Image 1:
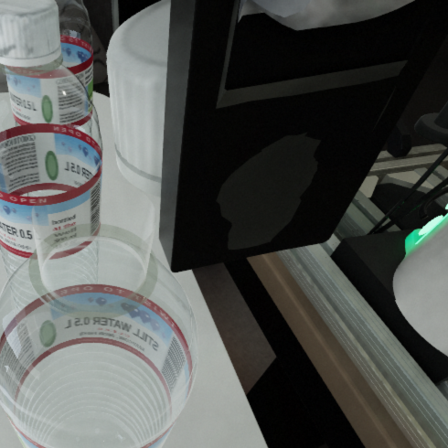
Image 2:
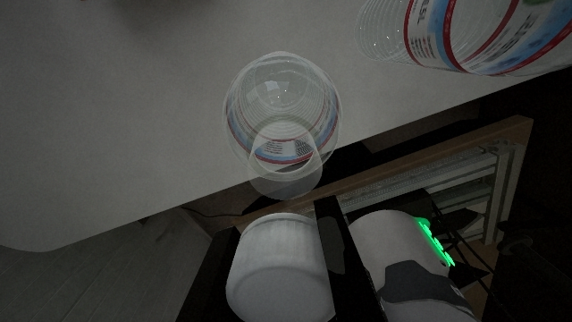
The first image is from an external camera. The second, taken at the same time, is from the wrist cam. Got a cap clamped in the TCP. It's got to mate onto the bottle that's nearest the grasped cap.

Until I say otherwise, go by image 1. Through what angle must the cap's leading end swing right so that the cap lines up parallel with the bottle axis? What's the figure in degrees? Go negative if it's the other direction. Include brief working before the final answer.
Leading end at (208, 142)
10 mm back along its center line: (216, 63)
If it were straight, that would be at (230, 61)
The difference has a component of 13.5 px left
At about 7.96 px/mm, that's 13.5 / 7.96 = 1.7 mm
Its rear end leans asin(1.7 / 10) = 10° that way, so its leading end points right
=> -10
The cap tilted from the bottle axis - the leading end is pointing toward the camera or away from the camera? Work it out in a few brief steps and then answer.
If it were straight, the cap would be seen about 64° from end-on
It's seen about 61° from end-on
Its rear end leans 64 - 61 = 3° toward the camera, so its leading end points away from the camera
=> Away
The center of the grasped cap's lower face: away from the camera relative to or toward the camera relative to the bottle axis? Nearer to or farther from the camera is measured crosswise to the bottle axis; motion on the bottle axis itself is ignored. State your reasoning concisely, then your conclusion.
Image 1: leading end at (208, 142), bottle at (93, 264)
Image 2: leading end at (285, 250), bottle at (284, 152)
Let g be the gap along the axis, d the offset away from image 1's camera, and s the offset to the right in image 1
s ≈ 17.8 mm
In image 1 it looks 18.2 mm out along the axis: 0.72 g + 0.68 d - 0.1 s = 18.2
In image 2 it looks -1.2 mm across the axis (right is positive): 1.0 d + 0.03 s = -1.2
Solving: g = 29.4 mm, d = -1.7 mm
=> Toward
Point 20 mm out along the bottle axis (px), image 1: (94, 181)
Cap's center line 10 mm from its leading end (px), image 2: (284, 283)
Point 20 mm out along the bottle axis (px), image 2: (285, 185)
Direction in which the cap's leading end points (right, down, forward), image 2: [0.02, -0.38, 0.93]
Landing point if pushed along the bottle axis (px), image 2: (283, 187)
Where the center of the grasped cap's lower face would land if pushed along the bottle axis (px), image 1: (171, 279)
